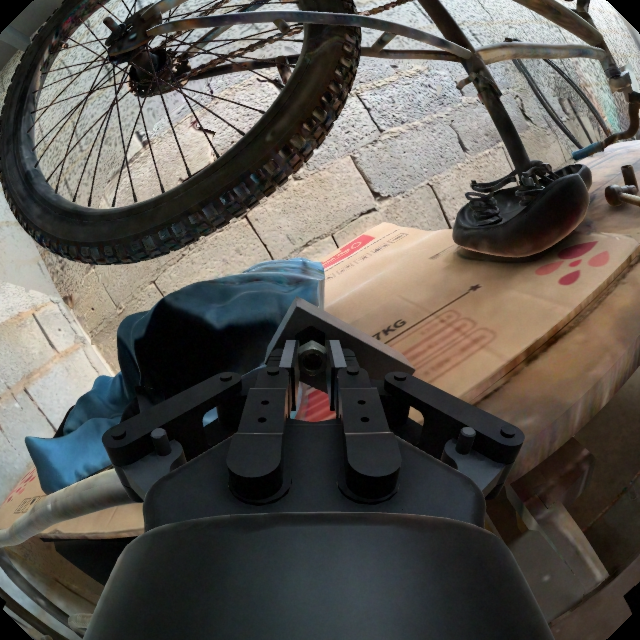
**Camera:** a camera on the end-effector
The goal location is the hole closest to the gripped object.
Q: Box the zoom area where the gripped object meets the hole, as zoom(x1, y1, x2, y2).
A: zoom(260, 300, 360, 400)
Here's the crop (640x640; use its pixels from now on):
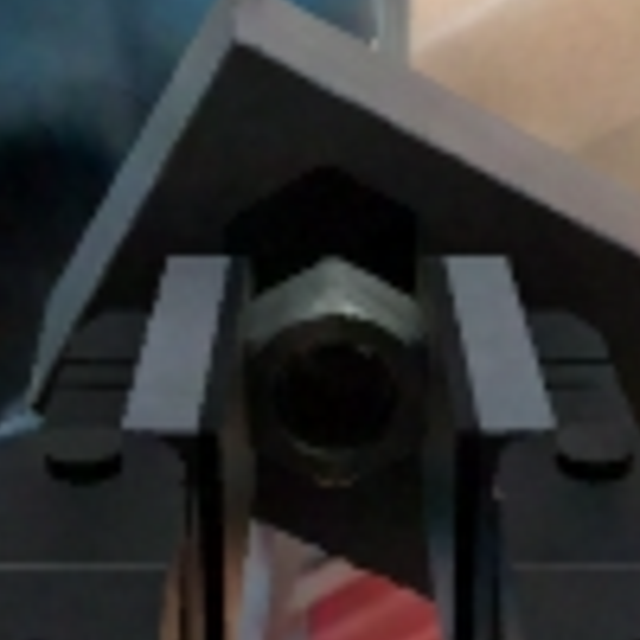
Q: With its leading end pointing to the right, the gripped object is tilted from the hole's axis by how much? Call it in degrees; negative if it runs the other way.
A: 3
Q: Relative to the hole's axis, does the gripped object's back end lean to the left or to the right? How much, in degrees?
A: 3° left
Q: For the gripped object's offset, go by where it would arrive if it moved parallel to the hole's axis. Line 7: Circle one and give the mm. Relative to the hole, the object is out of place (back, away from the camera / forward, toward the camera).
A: Back, away from the camera, 5.6 mm
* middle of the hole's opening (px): [324, 274]
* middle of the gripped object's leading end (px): [333, 347]
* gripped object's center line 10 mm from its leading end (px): [334, 393]
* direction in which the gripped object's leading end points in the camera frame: [-0.03, -0.26, 0.96]
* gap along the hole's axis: 3.1 mm
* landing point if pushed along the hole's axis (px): [331, 333]
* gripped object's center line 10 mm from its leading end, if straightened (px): [341, 395]
